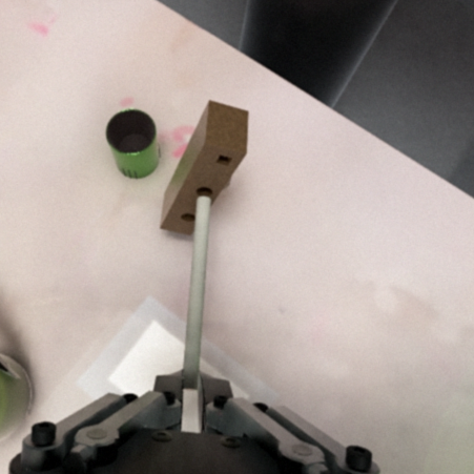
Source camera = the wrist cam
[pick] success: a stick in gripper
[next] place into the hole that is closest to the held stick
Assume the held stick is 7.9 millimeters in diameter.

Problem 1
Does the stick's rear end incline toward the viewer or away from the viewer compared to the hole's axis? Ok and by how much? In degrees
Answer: 5 degrees away

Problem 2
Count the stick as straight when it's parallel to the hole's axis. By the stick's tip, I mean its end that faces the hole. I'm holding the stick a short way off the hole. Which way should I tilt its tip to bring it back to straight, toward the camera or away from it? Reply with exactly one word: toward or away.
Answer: away

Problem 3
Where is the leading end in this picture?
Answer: (204, 199)

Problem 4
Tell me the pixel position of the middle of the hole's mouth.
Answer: (204, 192)

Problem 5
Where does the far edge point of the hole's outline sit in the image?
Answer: (204, 196)

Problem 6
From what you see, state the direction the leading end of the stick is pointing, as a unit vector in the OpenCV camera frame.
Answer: [0.09, -0.92, 0.39]

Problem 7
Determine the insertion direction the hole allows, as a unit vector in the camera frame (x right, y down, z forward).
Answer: [0.11, -0.88, 0.46]

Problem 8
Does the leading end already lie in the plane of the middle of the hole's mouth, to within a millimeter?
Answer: no

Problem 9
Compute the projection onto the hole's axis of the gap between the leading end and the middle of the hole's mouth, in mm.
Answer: 7

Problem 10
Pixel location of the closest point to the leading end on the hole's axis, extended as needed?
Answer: (203, 201)

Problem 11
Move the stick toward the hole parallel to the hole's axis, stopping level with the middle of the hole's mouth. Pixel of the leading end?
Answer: (204, 189)

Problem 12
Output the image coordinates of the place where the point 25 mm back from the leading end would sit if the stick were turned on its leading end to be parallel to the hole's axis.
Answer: (200, 237)
